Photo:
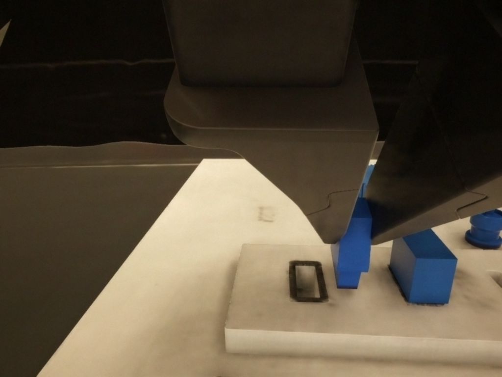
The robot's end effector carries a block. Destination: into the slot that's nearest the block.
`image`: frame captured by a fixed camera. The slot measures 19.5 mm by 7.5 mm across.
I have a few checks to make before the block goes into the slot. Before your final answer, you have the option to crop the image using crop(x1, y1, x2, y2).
crop(240, 187, 430, 377)
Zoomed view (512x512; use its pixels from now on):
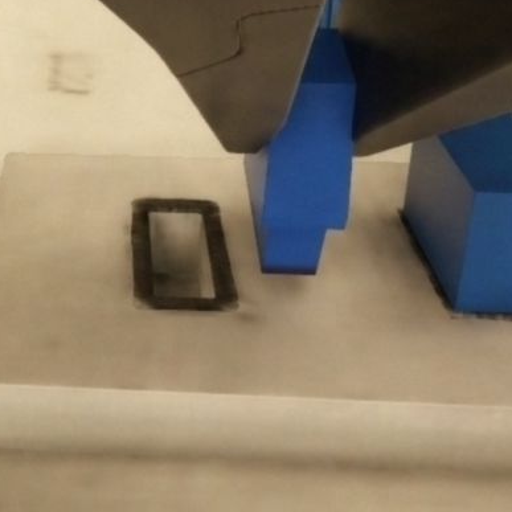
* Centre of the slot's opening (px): (179, 249)
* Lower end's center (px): (277, 215)
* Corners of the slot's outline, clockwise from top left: (147, 207), (202, 208), (217, 298), (153, 296)
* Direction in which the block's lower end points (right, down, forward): [0.02, 0.81, 0.59]
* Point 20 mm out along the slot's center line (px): (185, 109)
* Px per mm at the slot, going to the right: 7.9
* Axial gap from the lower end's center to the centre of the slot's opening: 4 mm
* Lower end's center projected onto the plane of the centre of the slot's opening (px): (275, 242)
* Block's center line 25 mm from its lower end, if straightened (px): (292, 33)
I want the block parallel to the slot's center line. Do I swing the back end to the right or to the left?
Left
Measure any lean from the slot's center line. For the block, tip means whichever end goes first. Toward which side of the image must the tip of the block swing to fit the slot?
Right
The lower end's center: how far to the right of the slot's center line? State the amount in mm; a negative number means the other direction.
12
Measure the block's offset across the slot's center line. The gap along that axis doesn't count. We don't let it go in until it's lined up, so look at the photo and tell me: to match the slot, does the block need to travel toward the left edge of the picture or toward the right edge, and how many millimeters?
Toward the left edge, 12 mm
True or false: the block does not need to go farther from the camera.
True
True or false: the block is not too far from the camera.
False
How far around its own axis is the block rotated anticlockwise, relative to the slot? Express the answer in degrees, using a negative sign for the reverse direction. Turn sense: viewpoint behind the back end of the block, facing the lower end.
1
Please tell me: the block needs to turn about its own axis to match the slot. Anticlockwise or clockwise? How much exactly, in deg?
Clockwise, 1°
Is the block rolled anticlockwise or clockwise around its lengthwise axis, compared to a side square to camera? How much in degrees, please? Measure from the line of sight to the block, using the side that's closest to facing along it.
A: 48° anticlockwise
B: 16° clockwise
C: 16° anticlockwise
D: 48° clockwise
C
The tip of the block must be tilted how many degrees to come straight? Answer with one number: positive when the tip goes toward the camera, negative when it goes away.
+16°
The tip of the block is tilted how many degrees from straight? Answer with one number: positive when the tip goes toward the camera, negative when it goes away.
-16°
